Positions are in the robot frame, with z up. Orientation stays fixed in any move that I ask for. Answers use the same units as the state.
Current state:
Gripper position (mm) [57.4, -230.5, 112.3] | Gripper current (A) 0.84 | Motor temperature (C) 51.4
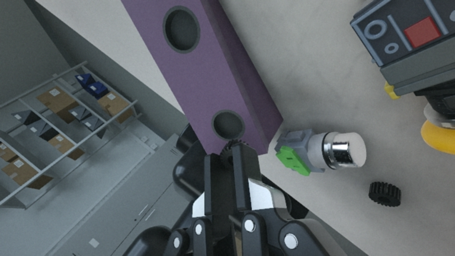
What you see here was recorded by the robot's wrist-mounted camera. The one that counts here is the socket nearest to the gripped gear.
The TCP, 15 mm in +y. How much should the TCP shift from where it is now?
[0.0, 15.0, 0.0]
